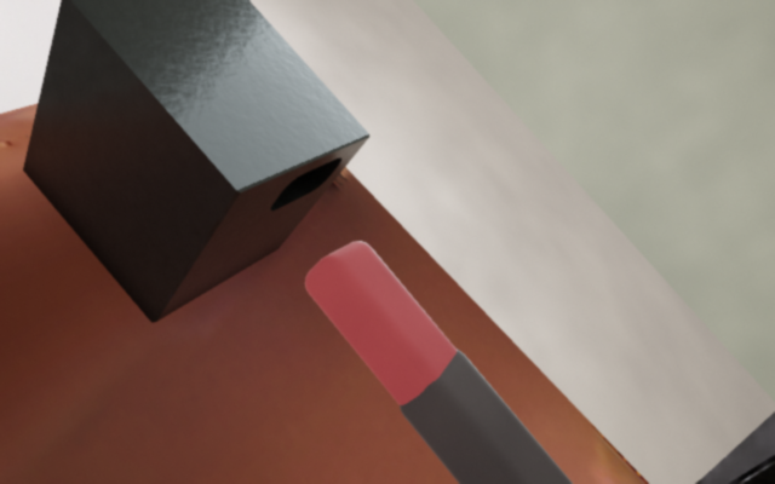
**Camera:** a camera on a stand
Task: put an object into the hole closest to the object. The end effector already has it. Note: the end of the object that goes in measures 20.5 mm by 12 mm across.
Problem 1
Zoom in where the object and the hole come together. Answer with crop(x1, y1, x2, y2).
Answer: crop(100, 60, 520, 480)
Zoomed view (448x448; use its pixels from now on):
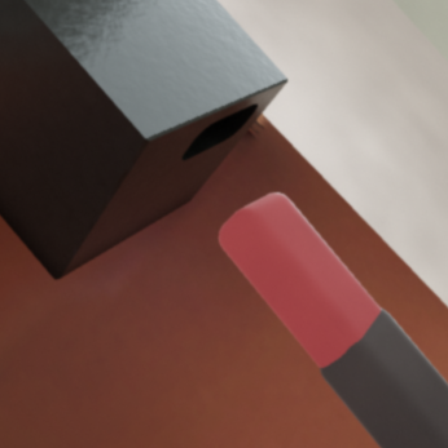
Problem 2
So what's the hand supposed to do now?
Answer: Twist the object 9° counterclockwise, as seen from its rear end. Shift the object 7.3 mm right and 0.7 mm toward the camera. Then guide it straight in.
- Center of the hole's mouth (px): (221, 131)
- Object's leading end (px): (245, 208)
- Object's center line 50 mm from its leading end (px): (395, 385)
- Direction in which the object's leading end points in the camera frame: [-0.65, -0.76, 0.08]
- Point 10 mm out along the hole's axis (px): (250, 164)
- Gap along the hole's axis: 16.4 mm
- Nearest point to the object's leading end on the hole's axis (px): (270, 186)
